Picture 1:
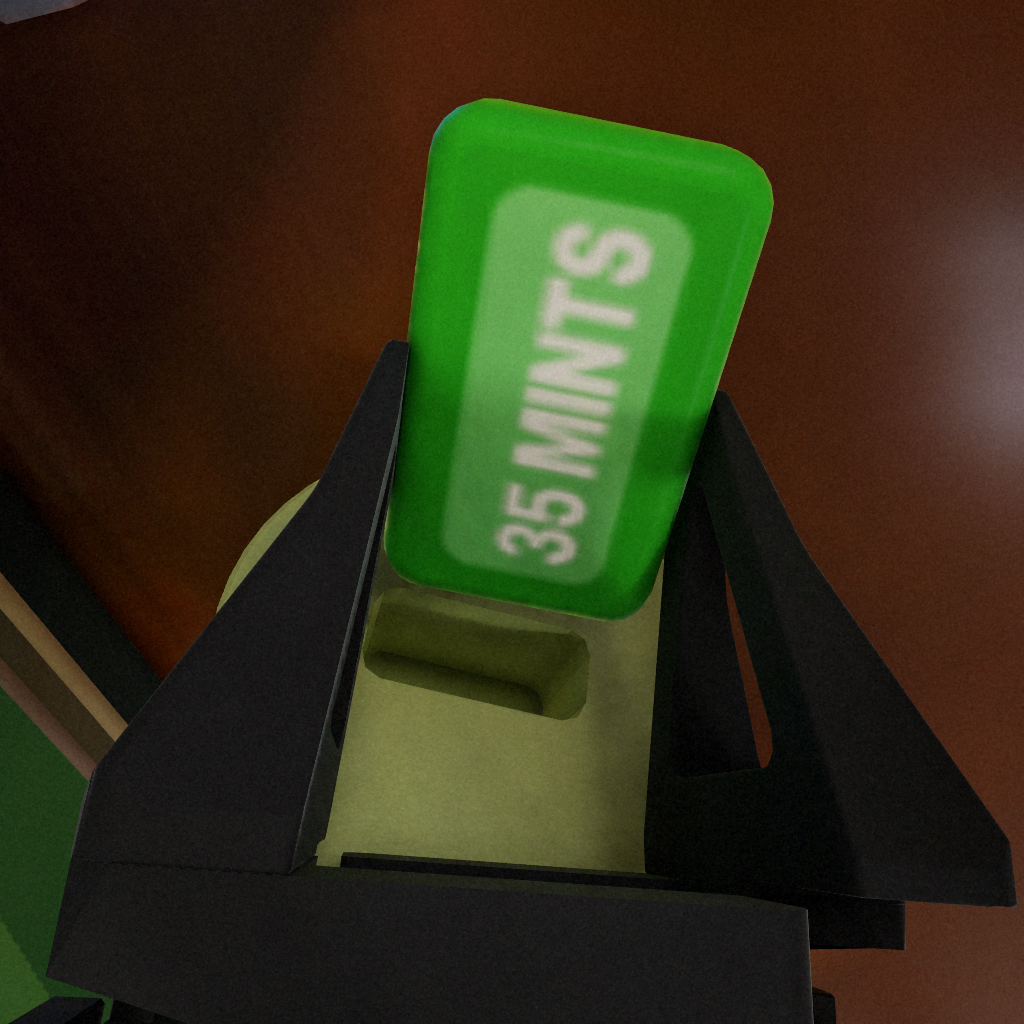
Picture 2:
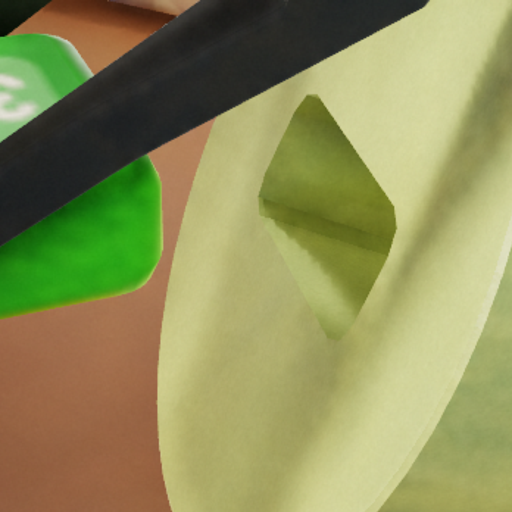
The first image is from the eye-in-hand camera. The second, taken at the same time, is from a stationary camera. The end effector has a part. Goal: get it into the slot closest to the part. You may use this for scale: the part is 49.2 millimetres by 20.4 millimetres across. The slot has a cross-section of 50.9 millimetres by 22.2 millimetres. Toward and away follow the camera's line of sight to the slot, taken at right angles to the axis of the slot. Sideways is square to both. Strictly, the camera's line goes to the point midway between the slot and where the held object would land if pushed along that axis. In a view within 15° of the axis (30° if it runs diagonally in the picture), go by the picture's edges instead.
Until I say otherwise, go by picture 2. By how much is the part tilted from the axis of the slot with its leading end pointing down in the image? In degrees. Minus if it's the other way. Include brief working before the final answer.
Leading end at (121, 149)
10 mm back along its center line: (52, 161)
If it were straight, that would be at (55, 128)
The difference has a component of 32.6 px down in the image
At about 7.14 px/mm, that's 32.6 / 7.14 = 4.6 mm
Its back end leans asin(4.6 / 10) = 27° that way, so its leading end points up in the image
So: -27
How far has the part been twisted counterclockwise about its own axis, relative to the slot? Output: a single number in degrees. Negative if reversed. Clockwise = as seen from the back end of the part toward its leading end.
-3
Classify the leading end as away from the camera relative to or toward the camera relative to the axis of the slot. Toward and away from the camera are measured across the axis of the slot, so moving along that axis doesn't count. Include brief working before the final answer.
Picture 2: leading end at (121, 149), slot at (322, 211)
Picture 1: leading end at (513, 583), slot at (480, 652)
Let g be the gap along the axis, d the offset away from picture 2's camera, and s the offset downward in picture 2
s ≈ 0.6 mm
In picture 2 it looks 29.8 mm out along the axis: 0.91 g + 0.41 d = 29.8
In picture 1 it looks -1.5 mm across the axis (right is positive): 0.78 d - 0.63 s = -1.5
Solving: g = 33.4 mm, d = -1.4 mm
So: toward
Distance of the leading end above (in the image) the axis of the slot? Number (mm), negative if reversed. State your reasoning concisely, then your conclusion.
Leading end at (121, 149), slot at (322, 211)
Gap along the axis ≈ 33.4 mm
Pushed straight in, it lands at (325, 215)
Its miss has a component of 3.7 px down in the image
Scale that way ≈ 6.65 px/mm
Offset = 3.7 / 6.65 = 0.6 mm
So: -0.6
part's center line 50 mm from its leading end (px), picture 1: (568, 328)
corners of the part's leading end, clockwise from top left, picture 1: (410, 537), (621, 579), (625, 632), (392, 587)
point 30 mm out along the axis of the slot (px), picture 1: (516, 593)
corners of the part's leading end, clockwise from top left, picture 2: (74, 31), (168, 167), (171, 277), (79, 134)
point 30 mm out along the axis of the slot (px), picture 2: (140, 152)
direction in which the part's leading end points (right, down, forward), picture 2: [0.90, -0.19, 0.39]
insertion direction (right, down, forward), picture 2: [0.84, 0.27, 0.47]
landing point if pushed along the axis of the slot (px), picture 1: (473, 651)
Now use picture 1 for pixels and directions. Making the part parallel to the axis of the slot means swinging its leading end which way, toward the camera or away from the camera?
away
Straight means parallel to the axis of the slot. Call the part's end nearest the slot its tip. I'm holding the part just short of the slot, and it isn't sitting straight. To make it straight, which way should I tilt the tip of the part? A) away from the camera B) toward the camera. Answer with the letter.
A
